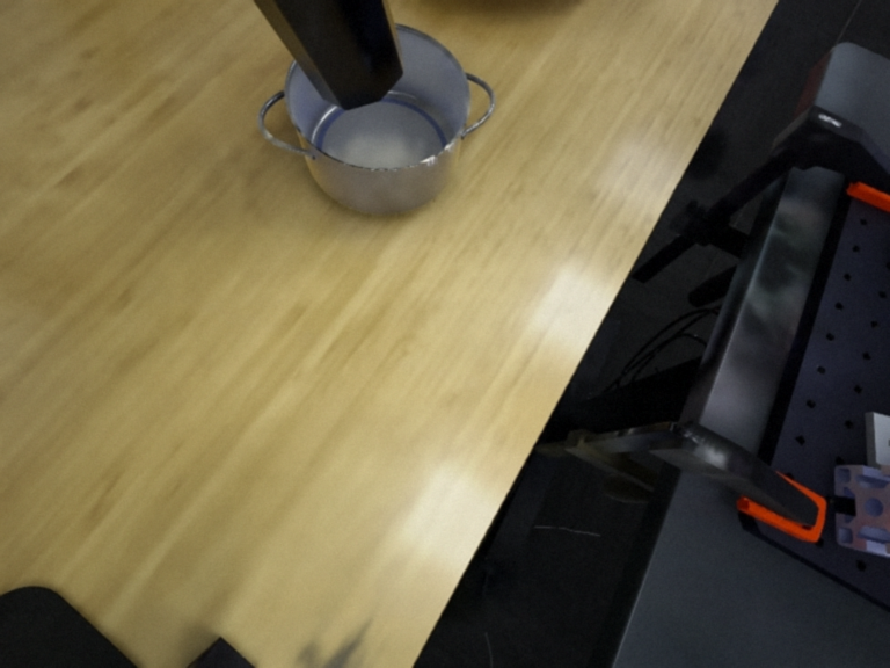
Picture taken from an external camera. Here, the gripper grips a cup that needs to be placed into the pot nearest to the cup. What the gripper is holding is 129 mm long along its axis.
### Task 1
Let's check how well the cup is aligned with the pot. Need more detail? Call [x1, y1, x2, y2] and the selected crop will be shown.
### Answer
[190, 0, 580, 390]
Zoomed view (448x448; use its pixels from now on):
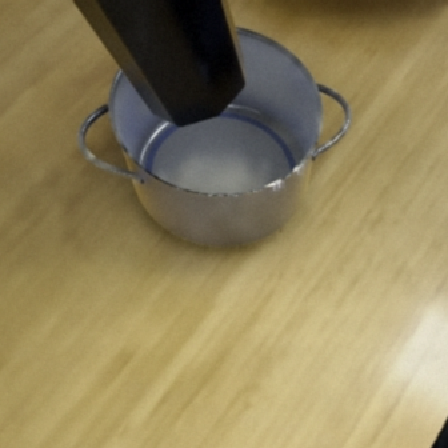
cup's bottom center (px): x=198, y=86
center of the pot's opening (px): x=218, y=105
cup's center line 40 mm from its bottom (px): x=161, y=8
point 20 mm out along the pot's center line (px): x=216, y=73
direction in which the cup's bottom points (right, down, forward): [0.24, 0.32, 0.92]
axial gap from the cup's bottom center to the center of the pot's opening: 12.5 mm
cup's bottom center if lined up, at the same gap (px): x=217, y=85

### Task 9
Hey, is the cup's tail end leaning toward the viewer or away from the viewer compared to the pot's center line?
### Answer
away

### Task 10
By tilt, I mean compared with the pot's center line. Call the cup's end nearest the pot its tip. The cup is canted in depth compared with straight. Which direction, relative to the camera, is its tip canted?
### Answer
Toward the camera

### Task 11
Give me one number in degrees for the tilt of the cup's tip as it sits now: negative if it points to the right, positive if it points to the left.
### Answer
-19°
